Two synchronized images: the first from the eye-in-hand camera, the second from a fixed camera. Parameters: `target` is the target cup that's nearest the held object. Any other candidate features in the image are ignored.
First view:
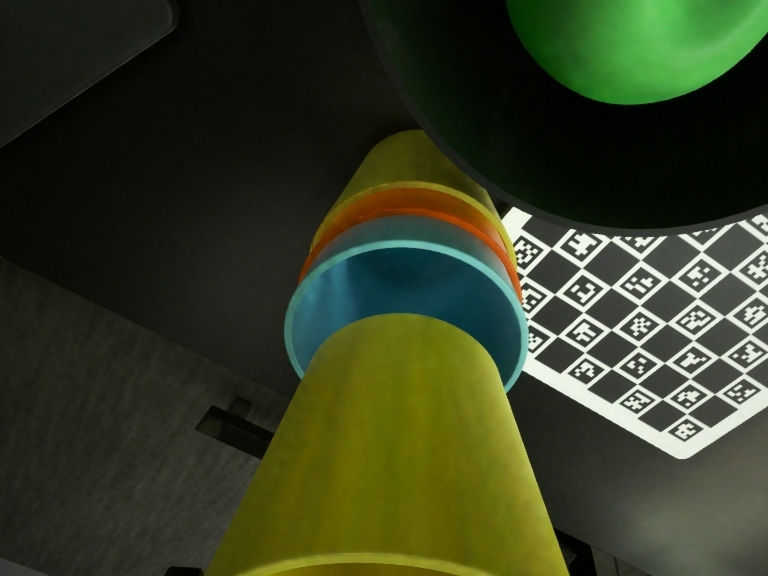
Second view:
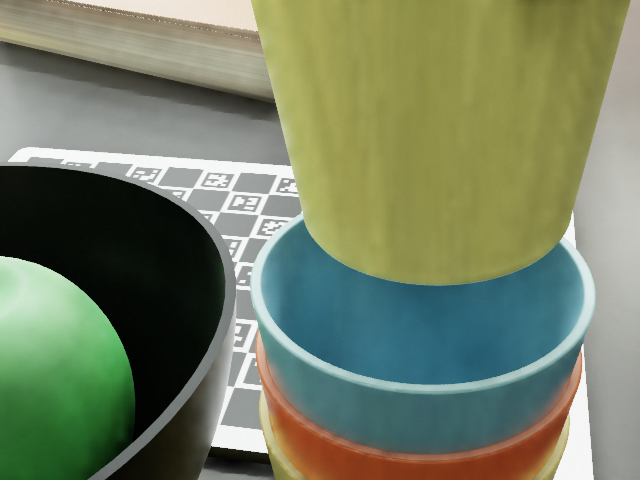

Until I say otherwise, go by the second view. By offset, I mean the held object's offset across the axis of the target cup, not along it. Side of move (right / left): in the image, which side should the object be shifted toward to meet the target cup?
Left
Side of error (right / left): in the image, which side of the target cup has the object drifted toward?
Right
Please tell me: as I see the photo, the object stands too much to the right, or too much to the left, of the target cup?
Too much to the right
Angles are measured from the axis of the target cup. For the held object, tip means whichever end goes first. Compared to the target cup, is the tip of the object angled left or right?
Right.
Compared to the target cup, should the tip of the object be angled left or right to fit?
Left.
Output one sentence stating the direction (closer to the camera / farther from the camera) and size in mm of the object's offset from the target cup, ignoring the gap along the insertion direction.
The object is 1.9 mm farther from the camera.
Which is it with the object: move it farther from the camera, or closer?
Move it closer to the camera, 1.9 mm.
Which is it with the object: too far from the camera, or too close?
Too far from the camera, 1.9 mm.
